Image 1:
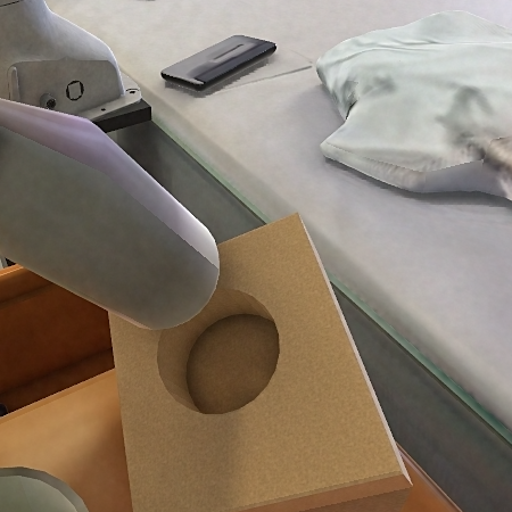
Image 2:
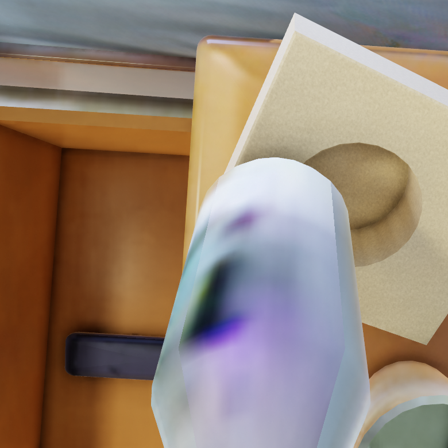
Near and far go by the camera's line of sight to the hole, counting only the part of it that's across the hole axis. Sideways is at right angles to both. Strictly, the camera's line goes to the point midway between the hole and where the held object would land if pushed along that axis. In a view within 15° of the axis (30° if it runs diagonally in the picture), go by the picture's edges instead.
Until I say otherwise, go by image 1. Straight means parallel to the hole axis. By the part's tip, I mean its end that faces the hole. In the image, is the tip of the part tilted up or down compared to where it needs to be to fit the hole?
up
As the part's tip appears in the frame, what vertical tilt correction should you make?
Tip tilted down
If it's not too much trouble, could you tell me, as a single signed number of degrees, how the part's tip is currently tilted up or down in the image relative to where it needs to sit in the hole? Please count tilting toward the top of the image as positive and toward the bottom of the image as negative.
+5°
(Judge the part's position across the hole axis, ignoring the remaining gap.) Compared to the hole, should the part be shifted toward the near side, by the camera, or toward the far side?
Toward the near side, 31.8 mm.
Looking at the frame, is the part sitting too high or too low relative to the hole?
Too high
